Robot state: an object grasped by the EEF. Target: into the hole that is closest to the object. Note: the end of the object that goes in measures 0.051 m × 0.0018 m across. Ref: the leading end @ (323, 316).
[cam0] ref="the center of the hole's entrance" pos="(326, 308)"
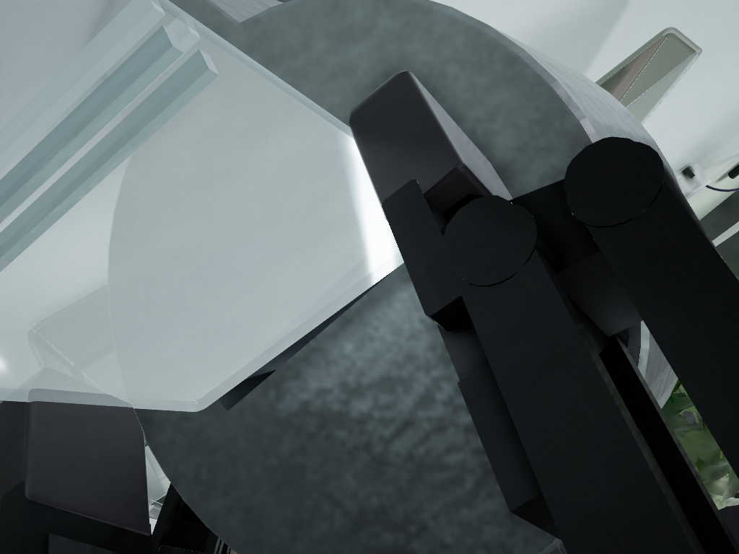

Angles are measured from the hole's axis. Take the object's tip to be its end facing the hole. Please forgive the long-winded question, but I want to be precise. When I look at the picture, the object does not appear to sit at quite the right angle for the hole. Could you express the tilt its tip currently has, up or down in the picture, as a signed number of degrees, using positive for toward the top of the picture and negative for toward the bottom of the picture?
-15°
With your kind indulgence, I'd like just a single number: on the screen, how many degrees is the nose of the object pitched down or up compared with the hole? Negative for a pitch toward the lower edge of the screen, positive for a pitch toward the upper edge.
-15°
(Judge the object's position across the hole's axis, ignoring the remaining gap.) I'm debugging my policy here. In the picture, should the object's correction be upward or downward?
Upward
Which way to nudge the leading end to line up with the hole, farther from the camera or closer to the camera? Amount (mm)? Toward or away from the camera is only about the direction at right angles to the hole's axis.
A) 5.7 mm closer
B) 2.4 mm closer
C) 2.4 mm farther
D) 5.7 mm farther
C
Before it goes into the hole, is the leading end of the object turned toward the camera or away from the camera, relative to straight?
away
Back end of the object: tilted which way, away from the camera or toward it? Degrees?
Toward the camera, 4°
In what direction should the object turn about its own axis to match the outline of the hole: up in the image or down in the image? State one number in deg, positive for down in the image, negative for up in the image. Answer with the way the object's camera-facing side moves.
-1
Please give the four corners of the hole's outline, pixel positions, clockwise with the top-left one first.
(213, 390), (447, 184), (465, 208), (226, 412)
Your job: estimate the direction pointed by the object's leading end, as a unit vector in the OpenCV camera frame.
[0.47, 0.18, 0.86]
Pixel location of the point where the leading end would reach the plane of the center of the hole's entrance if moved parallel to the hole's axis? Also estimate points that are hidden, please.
(341, 311)
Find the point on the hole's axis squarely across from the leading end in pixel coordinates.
(308, 313)
